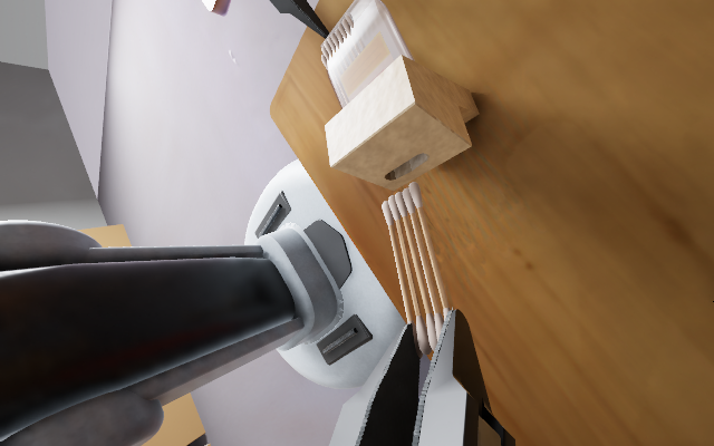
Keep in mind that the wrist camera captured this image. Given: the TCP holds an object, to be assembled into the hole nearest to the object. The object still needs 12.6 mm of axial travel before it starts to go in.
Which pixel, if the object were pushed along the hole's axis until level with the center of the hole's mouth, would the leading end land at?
[394, 168]

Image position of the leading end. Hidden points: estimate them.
[399, 191]

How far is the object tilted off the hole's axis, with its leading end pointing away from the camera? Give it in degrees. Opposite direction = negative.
6.9

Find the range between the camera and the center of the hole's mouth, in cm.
14.8 cm

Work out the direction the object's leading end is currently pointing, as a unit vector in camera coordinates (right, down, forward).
[-0.12, -0.87, 0.48]

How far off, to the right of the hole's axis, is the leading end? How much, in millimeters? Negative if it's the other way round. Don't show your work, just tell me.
-5.8

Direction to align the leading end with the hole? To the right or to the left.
Right

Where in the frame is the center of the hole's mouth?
[406, 167]

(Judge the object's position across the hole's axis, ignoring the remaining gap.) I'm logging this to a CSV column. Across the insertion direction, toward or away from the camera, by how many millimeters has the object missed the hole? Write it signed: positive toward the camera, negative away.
2.8
